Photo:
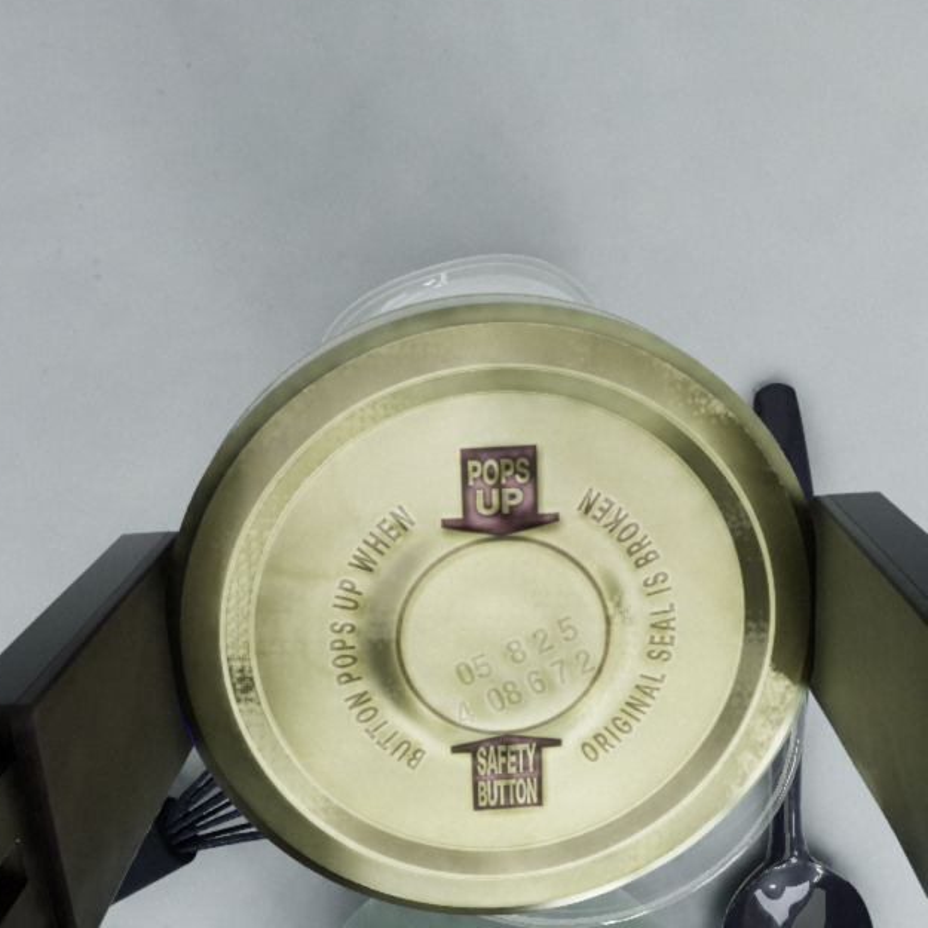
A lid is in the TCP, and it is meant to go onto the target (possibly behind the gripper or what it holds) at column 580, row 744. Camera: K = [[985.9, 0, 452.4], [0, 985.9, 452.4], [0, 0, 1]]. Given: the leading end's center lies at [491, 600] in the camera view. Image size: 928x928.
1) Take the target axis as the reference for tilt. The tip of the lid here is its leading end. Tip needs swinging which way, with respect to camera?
Toward the camera.

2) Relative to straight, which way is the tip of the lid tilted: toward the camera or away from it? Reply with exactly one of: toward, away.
away

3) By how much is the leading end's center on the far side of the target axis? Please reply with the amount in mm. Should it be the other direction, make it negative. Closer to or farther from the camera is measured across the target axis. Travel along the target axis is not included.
-26

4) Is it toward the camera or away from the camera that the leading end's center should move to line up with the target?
away

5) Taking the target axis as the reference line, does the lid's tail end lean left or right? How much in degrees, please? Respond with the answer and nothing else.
1° right

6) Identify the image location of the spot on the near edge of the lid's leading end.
[404, 305]

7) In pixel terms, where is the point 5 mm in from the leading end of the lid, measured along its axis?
[496, 619]

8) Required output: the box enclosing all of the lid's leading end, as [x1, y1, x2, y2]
[180, 292, 789, 864]

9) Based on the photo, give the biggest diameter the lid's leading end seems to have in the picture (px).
612

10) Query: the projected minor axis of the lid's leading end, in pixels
566

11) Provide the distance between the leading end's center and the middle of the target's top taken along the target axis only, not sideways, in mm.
8

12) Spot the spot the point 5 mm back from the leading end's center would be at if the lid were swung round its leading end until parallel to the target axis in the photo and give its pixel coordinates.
[496, 621]

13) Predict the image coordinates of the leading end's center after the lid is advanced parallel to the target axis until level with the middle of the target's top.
[484, 569]

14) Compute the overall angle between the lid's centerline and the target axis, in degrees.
3
